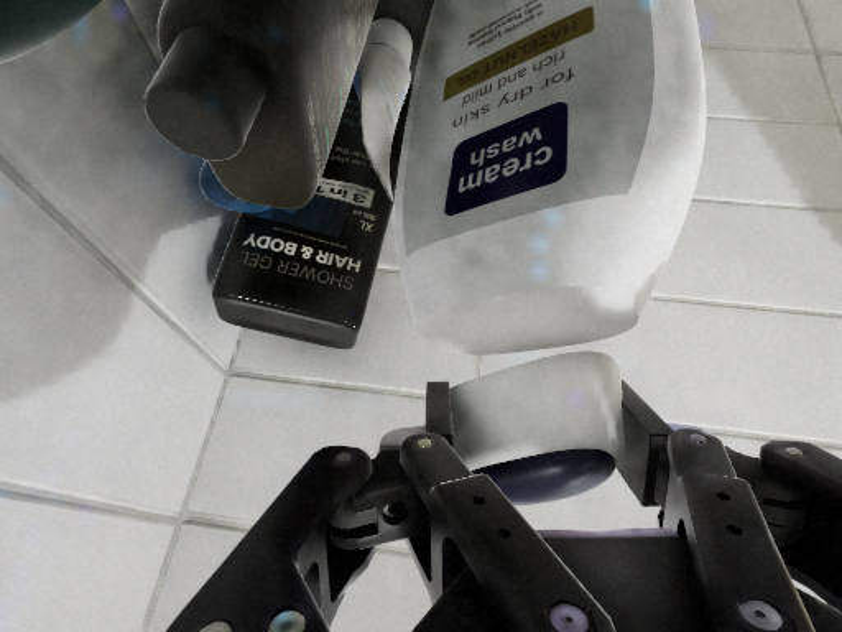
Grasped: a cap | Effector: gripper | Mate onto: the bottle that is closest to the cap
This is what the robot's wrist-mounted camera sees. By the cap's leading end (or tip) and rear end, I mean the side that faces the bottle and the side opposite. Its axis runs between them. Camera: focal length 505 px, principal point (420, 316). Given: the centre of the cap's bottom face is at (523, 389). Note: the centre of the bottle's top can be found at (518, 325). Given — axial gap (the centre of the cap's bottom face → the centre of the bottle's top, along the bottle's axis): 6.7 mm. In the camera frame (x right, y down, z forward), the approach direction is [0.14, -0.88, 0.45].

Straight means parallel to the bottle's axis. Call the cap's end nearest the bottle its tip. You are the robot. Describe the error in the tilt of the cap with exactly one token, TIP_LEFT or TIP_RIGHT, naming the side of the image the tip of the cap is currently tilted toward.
TIP_LEFT
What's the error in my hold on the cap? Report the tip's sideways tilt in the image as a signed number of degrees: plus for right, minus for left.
-9°
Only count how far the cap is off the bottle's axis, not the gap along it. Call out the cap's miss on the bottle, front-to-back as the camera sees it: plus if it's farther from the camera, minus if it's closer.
+32 mm
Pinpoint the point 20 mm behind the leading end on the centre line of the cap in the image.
(531, 450)
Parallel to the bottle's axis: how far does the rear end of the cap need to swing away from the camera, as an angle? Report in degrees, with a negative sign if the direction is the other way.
6
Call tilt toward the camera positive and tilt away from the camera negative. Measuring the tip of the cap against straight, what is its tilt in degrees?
-6°
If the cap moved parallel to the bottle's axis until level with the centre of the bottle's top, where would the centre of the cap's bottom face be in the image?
(524, 369)
